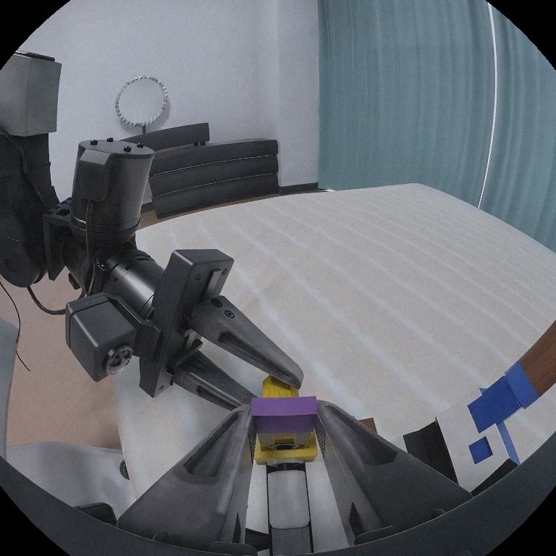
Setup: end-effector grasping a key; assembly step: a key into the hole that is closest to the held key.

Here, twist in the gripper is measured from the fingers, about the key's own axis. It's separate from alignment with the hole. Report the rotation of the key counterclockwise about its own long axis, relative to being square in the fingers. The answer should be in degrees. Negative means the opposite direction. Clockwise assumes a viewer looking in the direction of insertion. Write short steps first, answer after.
Across its bottom, its midline runs from (261, 443) to (306, 442)
Square in the fingers, that would run from (261, 444) to (306, 441)
So it's rolled about 2° clockwise
Answer: -2
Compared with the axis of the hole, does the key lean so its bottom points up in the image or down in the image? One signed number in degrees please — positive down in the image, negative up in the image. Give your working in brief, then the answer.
Bottom at (284, 443)
30 mm back along its center line: (284, 420)
If it were straight, that would be at (285, 425)
The difference has a component of 5.5 px up in the image
At about 2.23 px/mm, that's 5.5 / 2.23 = 2.5 mm
Its tail end leans asin(2.5 / 30) = 5° that way, so its bottom points down in the image
Answer: 5
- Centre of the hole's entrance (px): (285, 444)
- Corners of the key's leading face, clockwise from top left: (261, 441), (306, 439), (306, 444), (261, 445)
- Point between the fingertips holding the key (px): (283, 414)
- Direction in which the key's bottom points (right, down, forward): [0.02, 0.86, 0.52]
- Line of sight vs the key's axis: 19 degrees
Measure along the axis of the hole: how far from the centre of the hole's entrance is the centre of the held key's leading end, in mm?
Hard to tell when looking along the axis: roughly 0 to 13 mm. A side view would settle it.
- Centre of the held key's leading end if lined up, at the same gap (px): (285, 443)
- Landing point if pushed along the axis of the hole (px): (284, 444)
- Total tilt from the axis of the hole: 5 degrees
